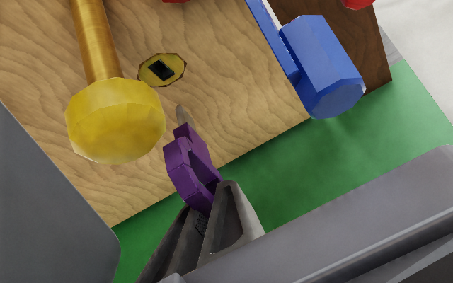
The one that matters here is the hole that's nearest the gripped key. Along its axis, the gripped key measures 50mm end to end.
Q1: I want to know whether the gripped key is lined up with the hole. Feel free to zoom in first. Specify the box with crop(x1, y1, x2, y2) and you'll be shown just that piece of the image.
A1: crop(70, 10, 240, 180)
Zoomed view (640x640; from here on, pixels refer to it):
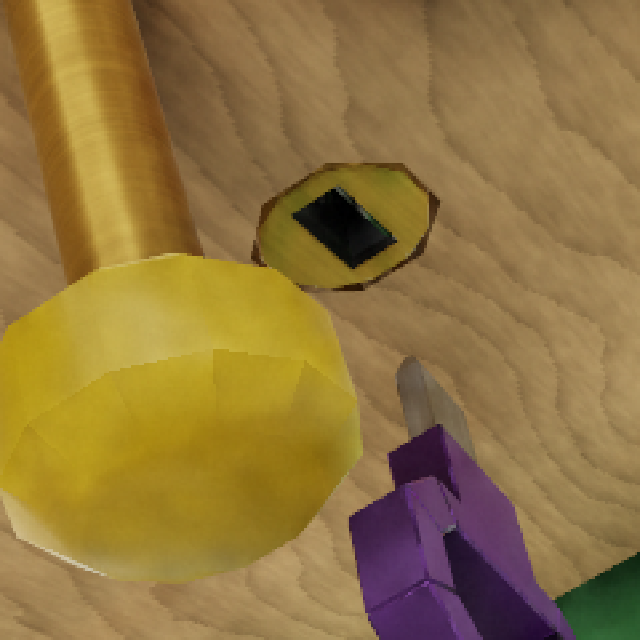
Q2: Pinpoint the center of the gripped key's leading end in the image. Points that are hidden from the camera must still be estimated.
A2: [425, 379]
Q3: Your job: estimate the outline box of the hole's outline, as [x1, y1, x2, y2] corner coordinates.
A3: [297, 191, 389, 262]
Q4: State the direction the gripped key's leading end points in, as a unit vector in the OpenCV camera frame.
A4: [-0.23, -0.68, 0.70]
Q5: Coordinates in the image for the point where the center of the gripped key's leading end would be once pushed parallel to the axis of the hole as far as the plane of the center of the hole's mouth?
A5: [380, 254]
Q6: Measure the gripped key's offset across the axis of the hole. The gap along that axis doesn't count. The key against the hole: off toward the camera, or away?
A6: away
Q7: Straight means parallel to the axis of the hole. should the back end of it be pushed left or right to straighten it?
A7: right
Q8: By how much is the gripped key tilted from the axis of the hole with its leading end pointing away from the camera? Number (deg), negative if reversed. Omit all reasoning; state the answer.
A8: 15.0
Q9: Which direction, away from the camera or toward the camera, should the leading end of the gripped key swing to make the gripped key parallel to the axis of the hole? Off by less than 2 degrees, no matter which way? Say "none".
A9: toward
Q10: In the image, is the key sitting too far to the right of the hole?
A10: Yes
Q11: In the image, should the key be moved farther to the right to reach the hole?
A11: No
